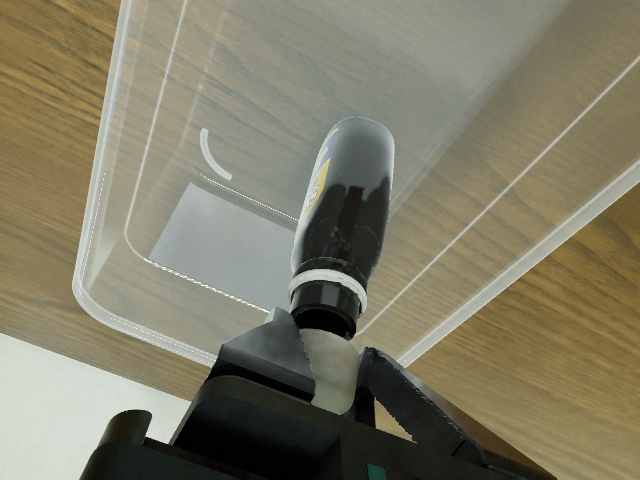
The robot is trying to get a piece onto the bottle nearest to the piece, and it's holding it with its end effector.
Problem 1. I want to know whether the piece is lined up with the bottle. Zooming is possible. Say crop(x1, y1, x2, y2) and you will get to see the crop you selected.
crop(260, 280, 380, 400)
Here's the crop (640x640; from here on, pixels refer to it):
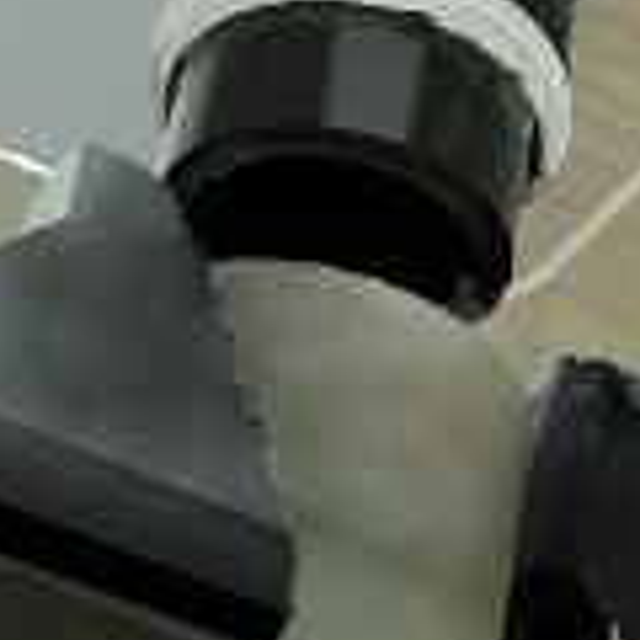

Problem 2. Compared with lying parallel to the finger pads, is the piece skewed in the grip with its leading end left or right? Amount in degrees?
0.2° left

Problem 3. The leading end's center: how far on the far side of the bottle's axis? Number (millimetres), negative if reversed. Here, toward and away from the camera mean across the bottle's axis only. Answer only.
2.9

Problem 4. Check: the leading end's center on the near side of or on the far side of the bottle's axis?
far side

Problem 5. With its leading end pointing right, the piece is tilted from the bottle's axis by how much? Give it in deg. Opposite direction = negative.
0.9

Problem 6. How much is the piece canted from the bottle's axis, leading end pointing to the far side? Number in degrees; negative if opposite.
0.2

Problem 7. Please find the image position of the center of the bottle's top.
[329, 250]

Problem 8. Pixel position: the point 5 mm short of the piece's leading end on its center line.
[290, 466]

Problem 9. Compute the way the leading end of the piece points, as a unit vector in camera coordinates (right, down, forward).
[0.16, -0.68, 0.72]

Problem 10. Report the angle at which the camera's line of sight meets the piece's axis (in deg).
56.9

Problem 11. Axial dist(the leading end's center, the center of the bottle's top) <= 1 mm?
no

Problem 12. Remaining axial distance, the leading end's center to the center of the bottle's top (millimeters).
9.6 mm

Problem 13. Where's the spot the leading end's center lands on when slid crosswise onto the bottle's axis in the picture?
[306, 373]

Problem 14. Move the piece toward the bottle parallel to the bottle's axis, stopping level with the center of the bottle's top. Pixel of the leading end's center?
[326, 276]
